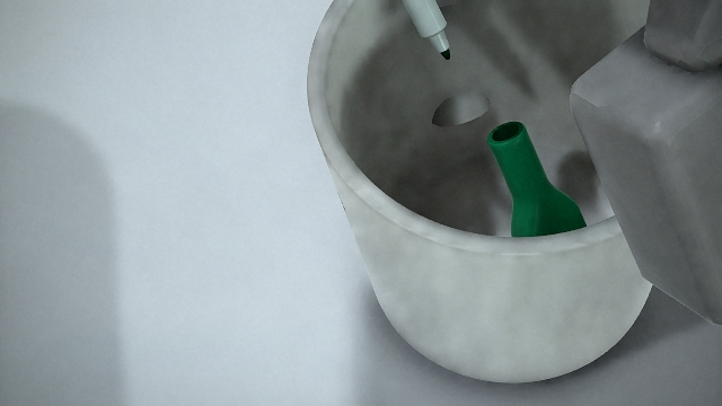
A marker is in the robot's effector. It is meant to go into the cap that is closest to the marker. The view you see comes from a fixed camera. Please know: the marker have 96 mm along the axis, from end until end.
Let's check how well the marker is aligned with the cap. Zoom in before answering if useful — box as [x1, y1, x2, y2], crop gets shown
[320, 0, 610, 290]
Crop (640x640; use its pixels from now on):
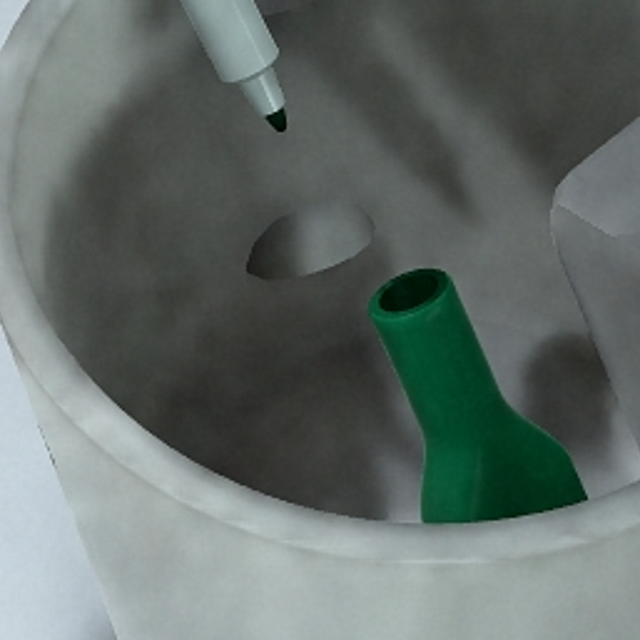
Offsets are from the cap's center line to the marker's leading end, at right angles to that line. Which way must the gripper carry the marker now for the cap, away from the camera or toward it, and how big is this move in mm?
Away from the camera, 4.1 mm.
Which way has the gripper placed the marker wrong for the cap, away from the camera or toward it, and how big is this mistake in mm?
Toward the camera, 4.1 mm.
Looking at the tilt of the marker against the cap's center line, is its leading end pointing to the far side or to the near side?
near side
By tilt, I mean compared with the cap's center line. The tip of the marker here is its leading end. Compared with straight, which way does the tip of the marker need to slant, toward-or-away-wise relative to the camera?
Away from the camera
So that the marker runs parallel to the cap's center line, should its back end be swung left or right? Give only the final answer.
right
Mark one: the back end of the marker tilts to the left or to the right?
left
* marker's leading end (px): (283,131)
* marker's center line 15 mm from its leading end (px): (223,13)
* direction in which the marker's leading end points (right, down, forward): [0.45, 0.82, 0.36]
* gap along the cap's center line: 27.0 mm
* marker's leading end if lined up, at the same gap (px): (321,96)
